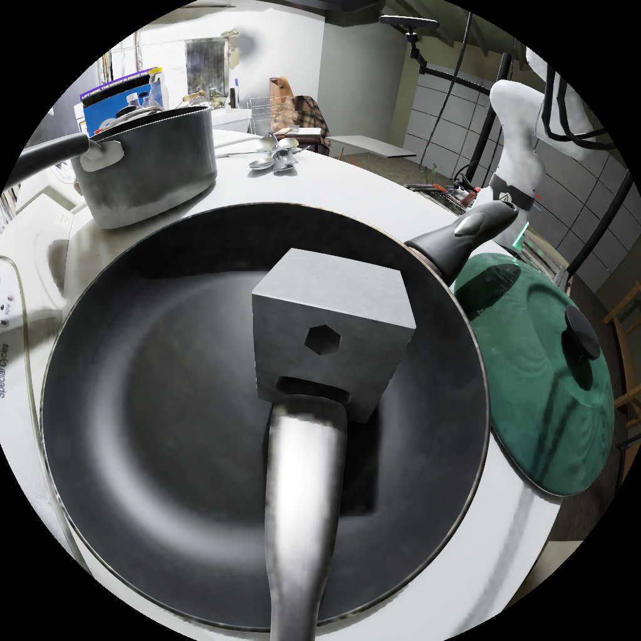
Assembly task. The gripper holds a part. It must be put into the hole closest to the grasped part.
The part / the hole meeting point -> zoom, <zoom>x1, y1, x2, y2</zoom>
<zoom>170, 300, 450, 580</zoom>
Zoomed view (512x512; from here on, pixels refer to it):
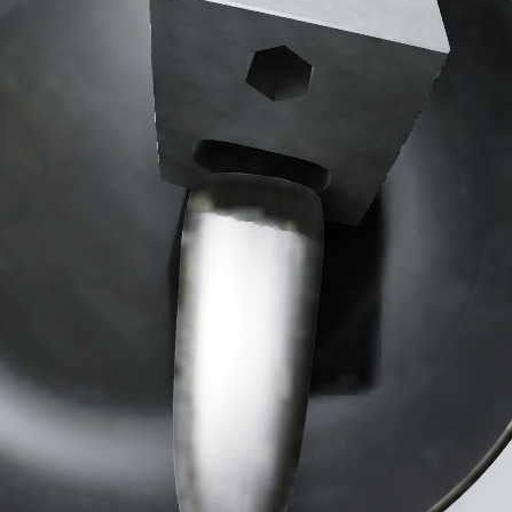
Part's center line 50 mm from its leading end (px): (234, 473)
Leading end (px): (258, 179)
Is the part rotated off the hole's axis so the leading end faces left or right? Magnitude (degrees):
Left, 7°
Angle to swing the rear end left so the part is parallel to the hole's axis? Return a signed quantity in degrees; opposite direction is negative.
7
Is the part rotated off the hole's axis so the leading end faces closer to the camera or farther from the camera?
Farther
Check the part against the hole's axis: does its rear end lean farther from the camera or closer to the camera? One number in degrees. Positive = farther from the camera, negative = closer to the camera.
-6
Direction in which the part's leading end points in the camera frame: [0.03, -0.50, 0.87]
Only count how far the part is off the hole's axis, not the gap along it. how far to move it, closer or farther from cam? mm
closer, 2.3 mm
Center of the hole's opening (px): (260, 168)
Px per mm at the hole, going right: 5.7
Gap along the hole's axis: 0.8 mm
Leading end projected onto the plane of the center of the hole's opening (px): (259, 176)
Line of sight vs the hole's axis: 53°
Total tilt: 9°
